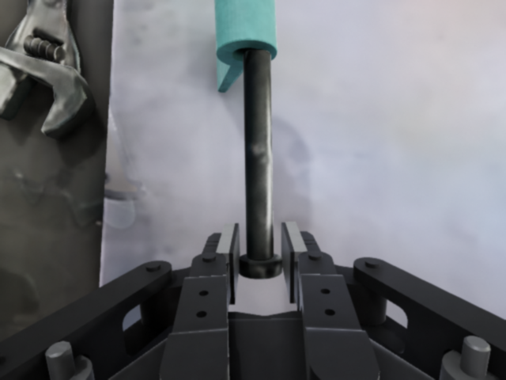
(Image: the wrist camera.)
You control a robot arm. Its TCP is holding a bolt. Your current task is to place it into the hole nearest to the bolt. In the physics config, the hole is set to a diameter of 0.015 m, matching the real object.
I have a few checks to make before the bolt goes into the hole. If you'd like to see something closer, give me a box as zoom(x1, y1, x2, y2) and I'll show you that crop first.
zoom(150, 0, 320, 170)
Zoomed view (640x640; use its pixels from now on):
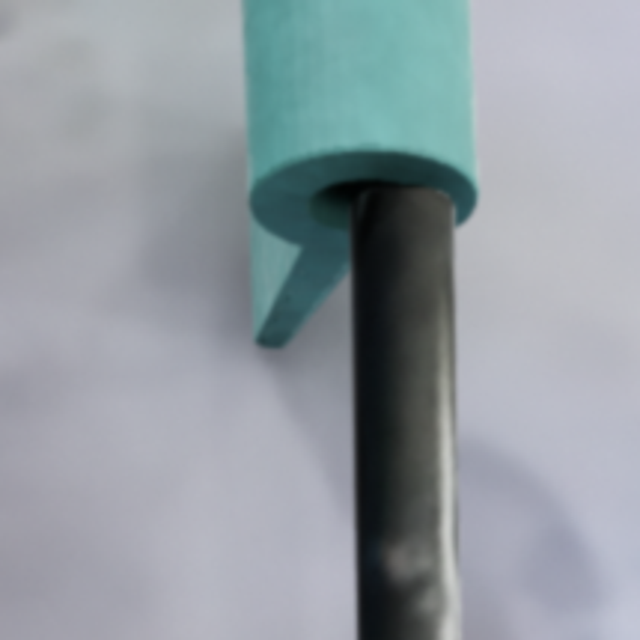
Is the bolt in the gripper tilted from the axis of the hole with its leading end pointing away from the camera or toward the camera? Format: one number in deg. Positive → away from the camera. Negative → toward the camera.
-4
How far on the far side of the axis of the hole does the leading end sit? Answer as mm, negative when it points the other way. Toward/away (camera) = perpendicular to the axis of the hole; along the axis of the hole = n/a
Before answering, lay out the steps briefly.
Leading end at [401, 203], hole at [364, 206]
Gap along the axis ≈ 1.6 mm
Pushed straight in, it lands at [400, 190]
Its miss has a component of 14.0 px toward the camera
Scale that way ≈ 3.55 px/mm
Offset = 14.0 / 3.55 = 3.9 mm
Answer: -3.9
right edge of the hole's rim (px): [422, 203]
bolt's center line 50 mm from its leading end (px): [408, 598]
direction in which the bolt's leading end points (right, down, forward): [-0.02, -1.00, -0.05]
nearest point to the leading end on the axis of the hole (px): [364, 218]
